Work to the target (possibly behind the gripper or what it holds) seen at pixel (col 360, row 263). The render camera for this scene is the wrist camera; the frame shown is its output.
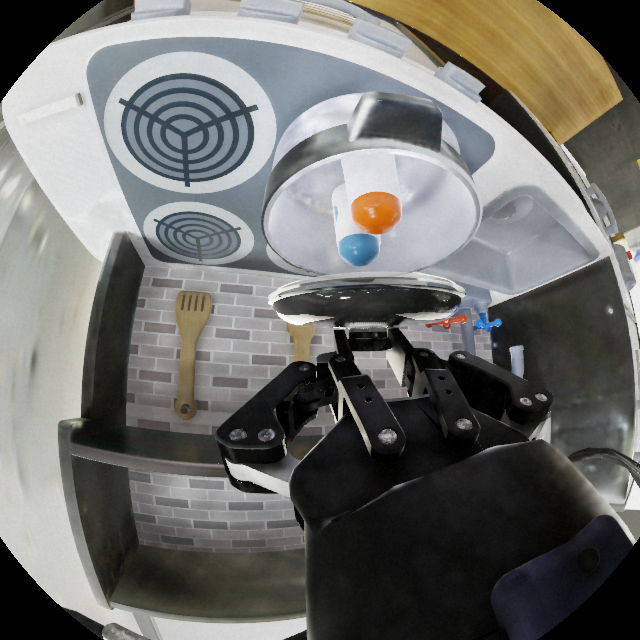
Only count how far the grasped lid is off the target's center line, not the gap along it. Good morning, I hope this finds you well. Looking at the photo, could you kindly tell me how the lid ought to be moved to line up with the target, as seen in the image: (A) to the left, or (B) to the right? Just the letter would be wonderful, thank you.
A
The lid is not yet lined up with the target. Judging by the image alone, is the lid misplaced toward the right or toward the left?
Toward the right
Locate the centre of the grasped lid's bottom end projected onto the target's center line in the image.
(362, 293)
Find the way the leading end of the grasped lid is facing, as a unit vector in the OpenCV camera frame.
[-0.01, -1.00, 0.08]
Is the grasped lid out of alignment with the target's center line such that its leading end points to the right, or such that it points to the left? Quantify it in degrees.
right, 1°
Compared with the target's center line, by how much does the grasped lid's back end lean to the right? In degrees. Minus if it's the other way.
-1
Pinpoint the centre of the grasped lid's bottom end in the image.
(366, 294)
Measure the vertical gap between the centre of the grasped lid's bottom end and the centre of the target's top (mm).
21.4 mm
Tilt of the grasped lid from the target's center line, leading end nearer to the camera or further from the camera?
nearer
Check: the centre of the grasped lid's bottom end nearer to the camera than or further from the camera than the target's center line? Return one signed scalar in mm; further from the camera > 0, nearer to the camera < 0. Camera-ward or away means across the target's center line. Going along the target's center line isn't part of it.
1.8
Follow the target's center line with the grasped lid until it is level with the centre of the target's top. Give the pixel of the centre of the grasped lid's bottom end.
(364, 264)
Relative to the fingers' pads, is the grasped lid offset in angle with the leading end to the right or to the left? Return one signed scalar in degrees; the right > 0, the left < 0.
1
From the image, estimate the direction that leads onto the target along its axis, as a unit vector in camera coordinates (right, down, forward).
[0.00, -0.96, 0.27]
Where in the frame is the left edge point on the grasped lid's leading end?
(280, 297)
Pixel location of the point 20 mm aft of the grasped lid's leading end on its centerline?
(367, 326)
